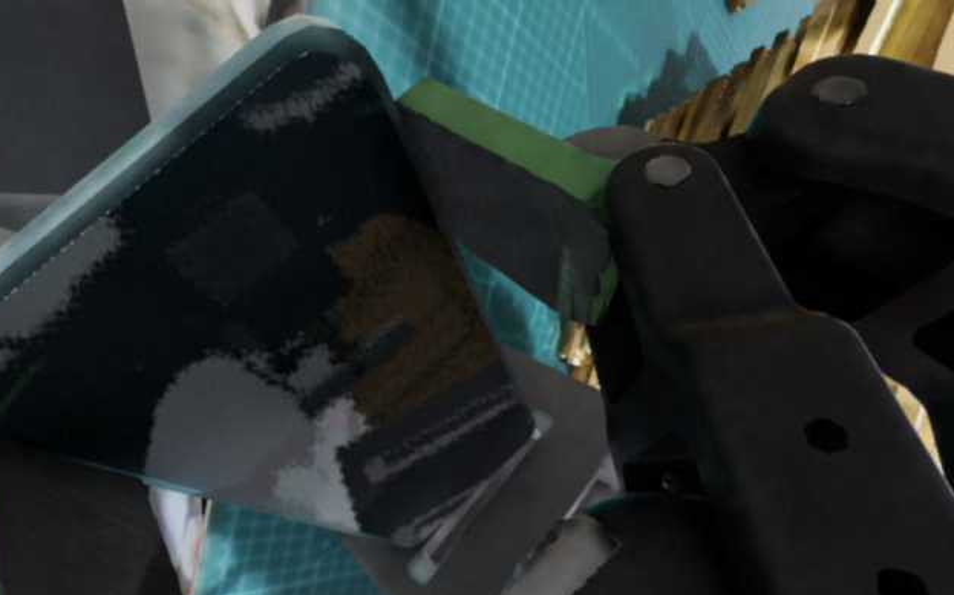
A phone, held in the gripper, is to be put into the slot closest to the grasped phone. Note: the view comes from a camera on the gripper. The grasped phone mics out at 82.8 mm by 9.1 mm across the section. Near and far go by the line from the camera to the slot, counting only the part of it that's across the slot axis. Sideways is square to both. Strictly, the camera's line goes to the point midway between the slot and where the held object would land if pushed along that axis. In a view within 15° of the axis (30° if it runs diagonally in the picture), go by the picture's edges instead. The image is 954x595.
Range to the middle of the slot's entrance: 19.3 cm
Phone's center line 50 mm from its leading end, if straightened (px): (447, 435)
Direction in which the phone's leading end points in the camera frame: [0.39, 0.49, 0.78]
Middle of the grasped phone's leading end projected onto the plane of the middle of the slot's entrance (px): (475, 488)
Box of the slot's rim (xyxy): [419, 422, 543, 568]
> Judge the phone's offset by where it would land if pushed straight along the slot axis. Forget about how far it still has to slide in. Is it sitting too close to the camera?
No
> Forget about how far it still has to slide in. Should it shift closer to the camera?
Yes
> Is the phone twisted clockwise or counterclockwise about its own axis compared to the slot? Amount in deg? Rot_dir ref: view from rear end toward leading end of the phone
Clockwise, 11°
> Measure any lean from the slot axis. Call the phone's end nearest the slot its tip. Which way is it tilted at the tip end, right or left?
right
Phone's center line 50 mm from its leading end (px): (433, 451)
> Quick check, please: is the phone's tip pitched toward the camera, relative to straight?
No
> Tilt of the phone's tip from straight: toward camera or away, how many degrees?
Away, 4°
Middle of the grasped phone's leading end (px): (472, 483)
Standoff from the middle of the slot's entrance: 6.6 mm
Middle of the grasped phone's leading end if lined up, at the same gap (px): (482, 484)
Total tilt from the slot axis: 9°
